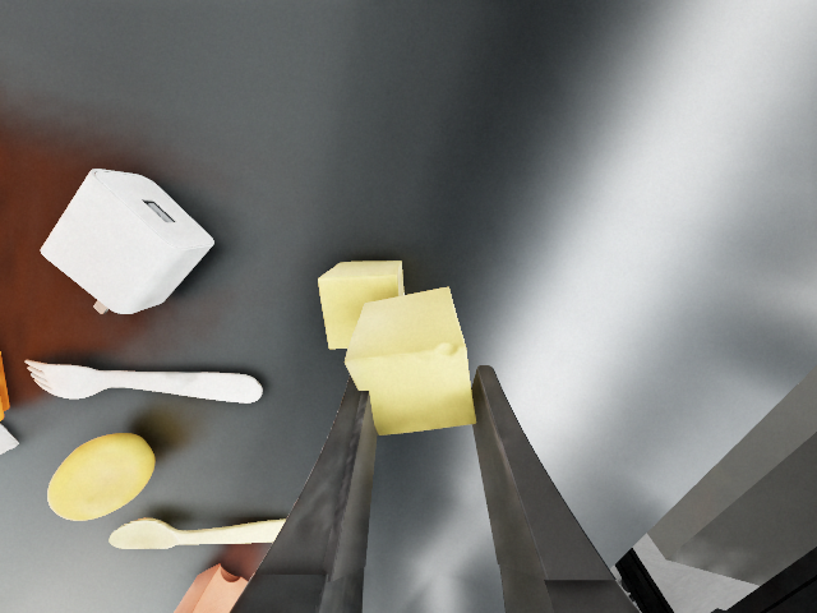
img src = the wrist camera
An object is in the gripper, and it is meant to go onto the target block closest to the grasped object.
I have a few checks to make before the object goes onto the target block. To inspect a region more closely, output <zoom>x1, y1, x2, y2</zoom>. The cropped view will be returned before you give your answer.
<zoom>300, 200, 610, 510</zoom>
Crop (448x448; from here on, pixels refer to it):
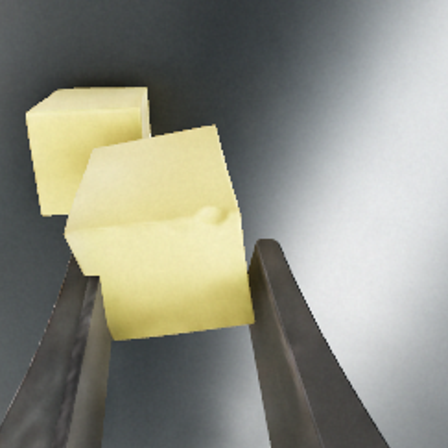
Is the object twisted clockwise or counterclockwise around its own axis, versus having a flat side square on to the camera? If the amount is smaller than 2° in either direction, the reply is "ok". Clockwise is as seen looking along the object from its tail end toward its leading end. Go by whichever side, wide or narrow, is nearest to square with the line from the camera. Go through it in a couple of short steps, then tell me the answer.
Across its leading end, its midline runs from (110, 197) to (226, 176)
Square to the camera, that would run from (108, 187) to (226, 187)
So it's rolled about 13° counterclockwise
=> Counterclockwise
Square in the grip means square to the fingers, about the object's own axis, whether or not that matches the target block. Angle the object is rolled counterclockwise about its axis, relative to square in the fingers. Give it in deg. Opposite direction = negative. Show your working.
Across its leading end, its midline runs from (110, 197) to (226, 176)
Square in the fingers, that would run from (108, 189) to (226, 185)
So it's rolled about 10° counterclockwise
=> 10
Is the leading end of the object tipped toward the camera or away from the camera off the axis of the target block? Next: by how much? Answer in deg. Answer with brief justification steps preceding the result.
If it were straight, the object would be seen about 24° from end-on
It's seen about 36° from end-on
Its tail end leans 36 - 24 = 12° away from the camera, so its leading end points toward the camera
=> 12° toward
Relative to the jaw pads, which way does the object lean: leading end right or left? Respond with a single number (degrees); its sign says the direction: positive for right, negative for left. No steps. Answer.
0
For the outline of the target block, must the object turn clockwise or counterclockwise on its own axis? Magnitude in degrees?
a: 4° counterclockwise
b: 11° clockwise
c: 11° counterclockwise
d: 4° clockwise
b
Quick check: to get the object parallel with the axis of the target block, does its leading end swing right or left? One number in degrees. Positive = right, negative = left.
5
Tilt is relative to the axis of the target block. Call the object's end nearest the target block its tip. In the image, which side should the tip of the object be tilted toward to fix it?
Right
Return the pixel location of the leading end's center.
(167, 187)
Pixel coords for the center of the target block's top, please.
(87, 165)
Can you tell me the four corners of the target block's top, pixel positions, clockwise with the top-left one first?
(24, 111), (141, 108), (146, 215), (39, 216)
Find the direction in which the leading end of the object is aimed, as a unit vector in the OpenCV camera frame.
[0.02, -0.52, 0.86]
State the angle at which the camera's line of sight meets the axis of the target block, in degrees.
24
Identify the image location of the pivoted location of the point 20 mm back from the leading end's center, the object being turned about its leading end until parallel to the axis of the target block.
(165, 221)
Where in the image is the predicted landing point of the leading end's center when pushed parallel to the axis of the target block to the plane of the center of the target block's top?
(167, 177)
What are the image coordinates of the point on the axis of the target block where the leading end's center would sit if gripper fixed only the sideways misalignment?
(82, 174)
